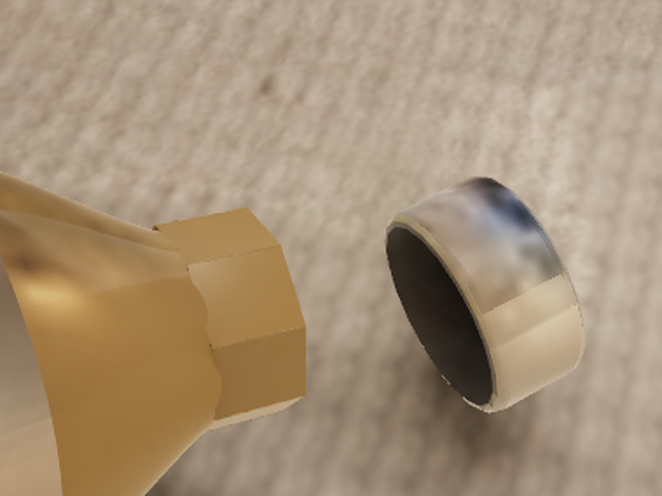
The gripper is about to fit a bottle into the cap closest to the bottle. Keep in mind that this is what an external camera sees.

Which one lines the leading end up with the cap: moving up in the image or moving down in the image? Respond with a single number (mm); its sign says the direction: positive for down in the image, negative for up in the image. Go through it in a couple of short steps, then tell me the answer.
Leading end at (265, 310), cap at (438, 317)
Gap along the axis ≈ 25.7 mm
Pushed straight in, it lands at (418, 236)
Its miss has a component of 81.5 px up in the image
Scale that way ≈ 6.45 px/mm
Offset = 81.5 / 6.45 = 12.6 mm
=> +12.6
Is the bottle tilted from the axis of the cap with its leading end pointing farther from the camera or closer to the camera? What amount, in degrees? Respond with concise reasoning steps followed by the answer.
If it were straight, the bottle would be seen about 79° from end-on
It's seen about 71° from end-on
Its rear end leans 79 - 71 = 8° closer to the camera, so its leading end points farther from the camera
=> Farther, 8°
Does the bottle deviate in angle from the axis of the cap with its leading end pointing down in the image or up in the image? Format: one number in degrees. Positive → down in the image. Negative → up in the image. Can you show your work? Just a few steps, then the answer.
Leading end at (265, 310)
30 mm back along its center line: (53, 361)
If it were straight, that would be at (67, 407)
The difference has a component of 46.1 px up in the image
At about 7.46 px/mm, that's 46.1 / 7.46 = 6.2 mm
Its rear end leans asin(6.2 / 30) = 12° that way, so its leading end points down in the image
=> +12
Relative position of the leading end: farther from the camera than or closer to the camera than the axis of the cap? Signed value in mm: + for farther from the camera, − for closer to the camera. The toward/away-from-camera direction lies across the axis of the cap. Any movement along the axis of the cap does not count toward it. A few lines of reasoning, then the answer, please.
Leading end at (265, 310), cap at (438, 317)
Gap along the axis ≈ 25.7 mm
Pushed straight in, it lands at (418, 236)
Its miss has a component of 18.3 px closer to the camera
Scale that way ≈ 1.91 px/mm
Offset = 18.3 / 1.91 = 9.6 mm
=> -9.6
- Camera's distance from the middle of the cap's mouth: 21.3 cm
